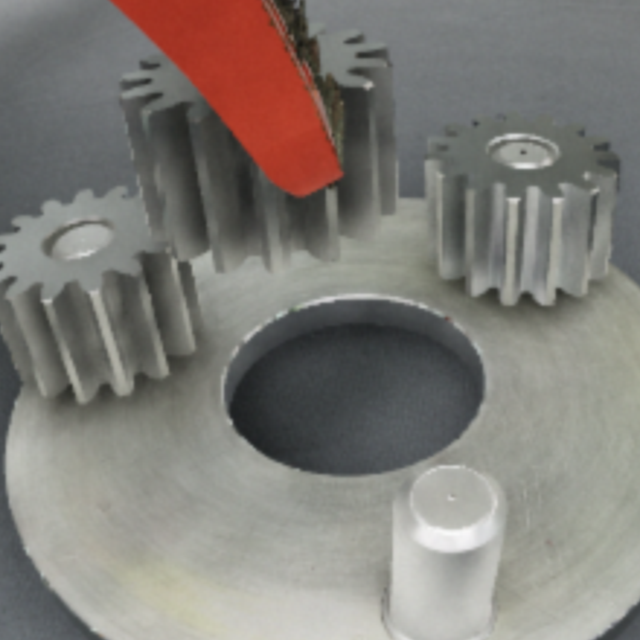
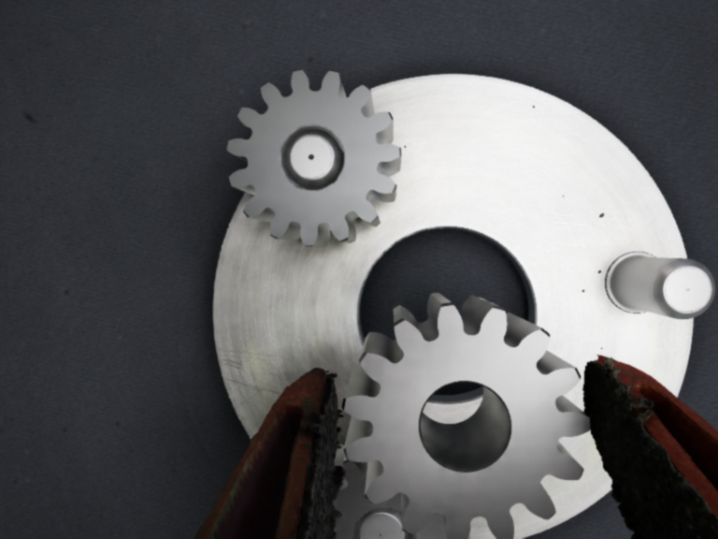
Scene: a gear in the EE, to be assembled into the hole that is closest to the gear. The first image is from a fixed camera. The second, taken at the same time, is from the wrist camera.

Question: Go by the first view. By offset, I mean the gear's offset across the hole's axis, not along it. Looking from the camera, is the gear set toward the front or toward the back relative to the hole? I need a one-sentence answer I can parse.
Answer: It is set toward the back.
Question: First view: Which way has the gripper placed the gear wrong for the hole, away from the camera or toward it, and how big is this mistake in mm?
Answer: Away from the camera, 3.3 mm.
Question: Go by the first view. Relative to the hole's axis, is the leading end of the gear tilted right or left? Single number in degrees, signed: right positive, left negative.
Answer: -1
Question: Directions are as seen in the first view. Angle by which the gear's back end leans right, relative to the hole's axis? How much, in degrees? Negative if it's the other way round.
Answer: 1
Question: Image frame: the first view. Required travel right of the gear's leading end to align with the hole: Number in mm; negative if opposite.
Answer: 11.2
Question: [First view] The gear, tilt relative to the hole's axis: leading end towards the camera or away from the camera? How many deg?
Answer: 0°
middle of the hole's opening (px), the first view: [353, 374]
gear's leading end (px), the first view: [272, 204]
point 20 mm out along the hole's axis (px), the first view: [347, 289]
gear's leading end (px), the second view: [448, 389]
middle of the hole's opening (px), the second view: [446, 315]
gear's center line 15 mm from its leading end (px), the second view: [457, 409]
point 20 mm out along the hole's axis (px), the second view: [454, 326]
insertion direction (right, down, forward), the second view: [0.07, -0.04, 1.00]
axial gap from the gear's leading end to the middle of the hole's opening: 36.7 mm
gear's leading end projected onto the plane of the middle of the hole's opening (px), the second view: [435, 354]
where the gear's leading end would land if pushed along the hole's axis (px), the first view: [294, 368]
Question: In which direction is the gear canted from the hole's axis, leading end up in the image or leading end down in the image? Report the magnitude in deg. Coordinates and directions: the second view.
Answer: 1° down
